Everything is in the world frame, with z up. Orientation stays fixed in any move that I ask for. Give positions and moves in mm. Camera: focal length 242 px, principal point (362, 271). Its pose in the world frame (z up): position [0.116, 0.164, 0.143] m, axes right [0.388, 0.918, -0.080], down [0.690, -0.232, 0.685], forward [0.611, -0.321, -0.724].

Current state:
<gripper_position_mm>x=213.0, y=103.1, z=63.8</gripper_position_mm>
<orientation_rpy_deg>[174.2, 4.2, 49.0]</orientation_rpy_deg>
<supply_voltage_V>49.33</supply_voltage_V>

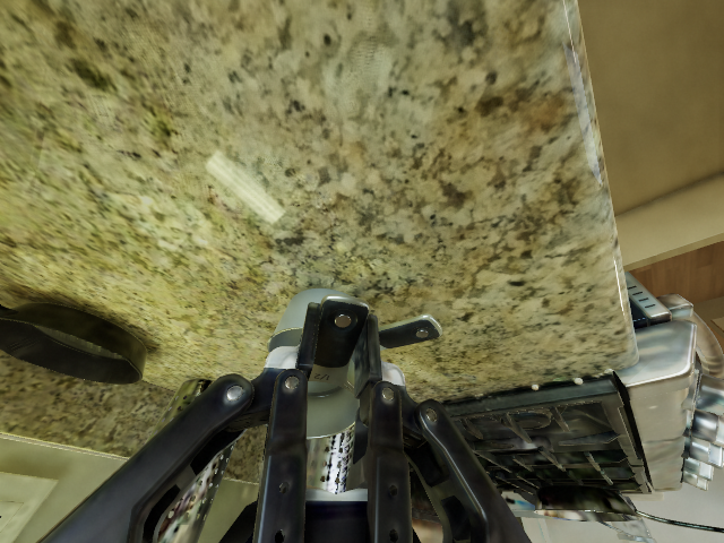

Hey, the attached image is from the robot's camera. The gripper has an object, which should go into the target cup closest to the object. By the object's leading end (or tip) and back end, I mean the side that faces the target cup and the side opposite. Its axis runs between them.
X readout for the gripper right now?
213.0
